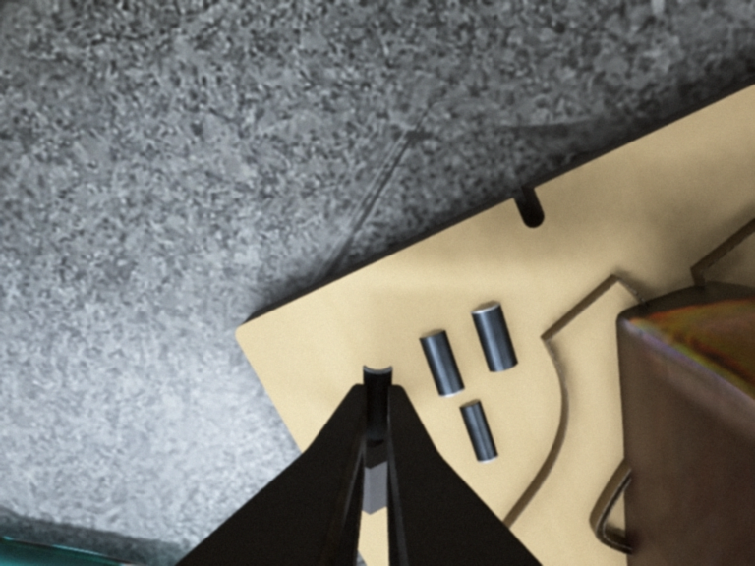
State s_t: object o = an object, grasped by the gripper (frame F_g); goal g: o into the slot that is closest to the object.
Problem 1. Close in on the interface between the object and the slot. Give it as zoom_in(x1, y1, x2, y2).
zoom_in(310, 340, 490, 520)
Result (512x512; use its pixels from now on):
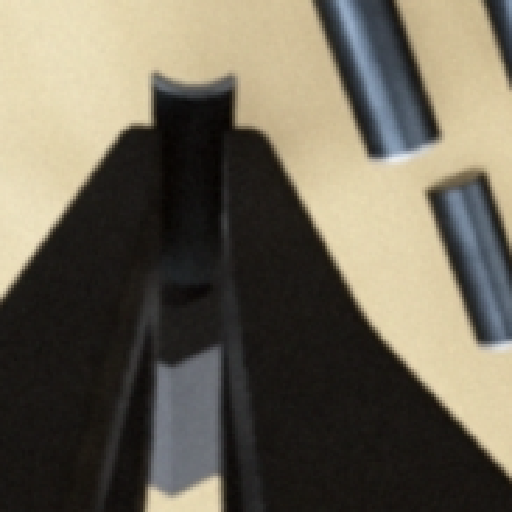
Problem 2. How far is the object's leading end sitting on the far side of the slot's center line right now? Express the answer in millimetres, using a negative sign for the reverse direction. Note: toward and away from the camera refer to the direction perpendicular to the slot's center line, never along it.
-4.5
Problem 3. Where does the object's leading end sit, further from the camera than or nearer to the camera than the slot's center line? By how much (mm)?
Nearer, 4.5 mm
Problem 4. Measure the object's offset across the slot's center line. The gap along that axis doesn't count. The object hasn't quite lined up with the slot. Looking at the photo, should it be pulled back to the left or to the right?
It should be pulled back to the left.
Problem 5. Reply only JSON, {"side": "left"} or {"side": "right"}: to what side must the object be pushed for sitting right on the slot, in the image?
{"side": "left"}
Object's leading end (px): (192, 275)
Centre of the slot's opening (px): (174, 293)
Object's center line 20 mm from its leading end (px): (193, 117)
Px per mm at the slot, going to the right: 10.6
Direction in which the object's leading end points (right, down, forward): [0.00, 0.82, 0.57]
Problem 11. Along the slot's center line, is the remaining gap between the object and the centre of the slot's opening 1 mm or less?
No
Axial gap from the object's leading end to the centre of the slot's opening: 8.3 mm
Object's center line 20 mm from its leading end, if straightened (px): (193, 115)
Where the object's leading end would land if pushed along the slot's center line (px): (192, 333)
